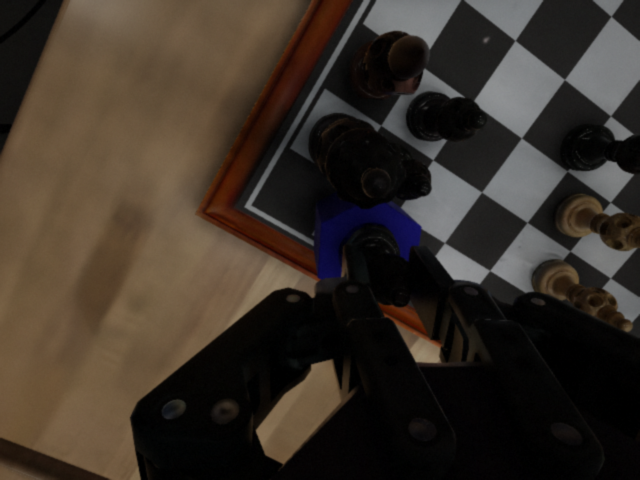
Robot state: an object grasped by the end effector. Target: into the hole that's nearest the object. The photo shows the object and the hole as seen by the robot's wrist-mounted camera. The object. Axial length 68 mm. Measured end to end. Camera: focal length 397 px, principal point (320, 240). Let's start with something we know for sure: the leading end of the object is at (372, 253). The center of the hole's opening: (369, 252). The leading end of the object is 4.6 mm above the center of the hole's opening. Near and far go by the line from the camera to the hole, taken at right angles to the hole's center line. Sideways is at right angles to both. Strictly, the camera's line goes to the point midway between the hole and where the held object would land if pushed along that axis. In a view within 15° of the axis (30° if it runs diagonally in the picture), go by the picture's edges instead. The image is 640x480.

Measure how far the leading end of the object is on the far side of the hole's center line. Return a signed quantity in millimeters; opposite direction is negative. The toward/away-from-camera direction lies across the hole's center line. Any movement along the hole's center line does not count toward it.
-1
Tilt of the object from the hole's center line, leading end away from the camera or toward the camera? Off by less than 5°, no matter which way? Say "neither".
Away
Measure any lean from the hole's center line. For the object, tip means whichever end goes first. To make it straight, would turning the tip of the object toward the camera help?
Yes
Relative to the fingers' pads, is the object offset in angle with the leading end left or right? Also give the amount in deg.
Right, 1°
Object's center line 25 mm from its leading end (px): (380, 266)
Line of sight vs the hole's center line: 23°
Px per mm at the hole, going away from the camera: 1.8
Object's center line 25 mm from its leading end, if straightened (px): (382, 272)
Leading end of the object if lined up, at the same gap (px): (370, 255)
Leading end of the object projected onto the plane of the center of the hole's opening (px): (370, 250)
